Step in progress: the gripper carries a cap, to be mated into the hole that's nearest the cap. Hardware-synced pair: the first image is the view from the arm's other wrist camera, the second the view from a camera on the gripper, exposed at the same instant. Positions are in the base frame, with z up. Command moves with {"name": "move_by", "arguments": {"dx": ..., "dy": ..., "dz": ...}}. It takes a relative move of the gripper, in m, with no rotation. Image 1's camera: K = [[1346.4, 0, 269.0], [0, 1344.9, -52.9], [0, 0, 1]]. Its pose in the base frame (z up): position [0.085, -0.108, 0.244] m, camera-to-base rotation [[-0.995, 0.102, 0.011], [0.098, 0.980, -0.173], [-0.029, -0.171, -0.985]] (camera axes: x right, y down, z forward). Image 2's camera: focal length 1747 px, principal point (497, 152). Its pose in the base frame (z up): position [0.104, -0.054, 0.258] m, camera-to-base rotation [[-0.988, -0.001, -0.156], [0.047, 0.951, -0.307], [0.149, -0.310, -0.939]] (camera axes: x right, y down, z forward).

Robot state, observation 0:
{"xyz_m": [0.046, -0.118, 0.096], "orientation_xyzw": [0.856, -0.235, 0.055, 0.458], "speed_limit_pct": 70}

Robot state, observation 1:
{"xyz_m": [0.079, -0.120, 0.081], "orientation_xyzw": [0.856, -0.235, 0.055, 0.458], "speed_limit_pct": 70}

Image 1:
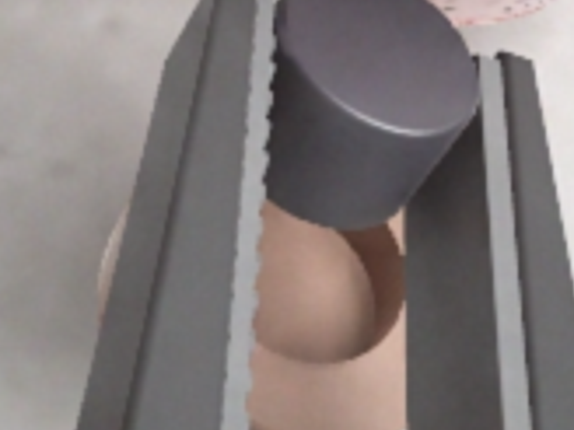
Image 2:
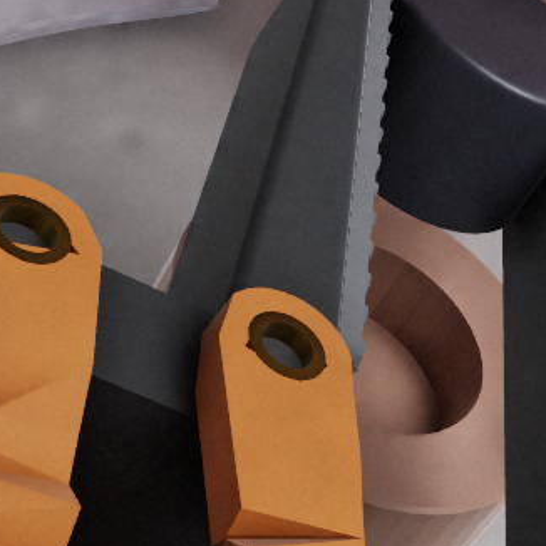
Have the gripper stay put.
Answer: {"name": "move_by", "arguments": {"dx": 0.000, "dy": 0.000, "dz": 0.000}}

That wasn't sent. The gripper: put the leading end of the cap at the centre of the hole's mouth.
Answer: {"name": "move_by", "arguments": {"dx": 0.003, "dy": 0.015, "dz": -0.023}}

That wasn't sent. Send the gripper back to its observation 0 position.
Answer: {"name": "move_by", "arguments": {"dx": -0.033, "dy": 0.002, "dz": 0.015}}
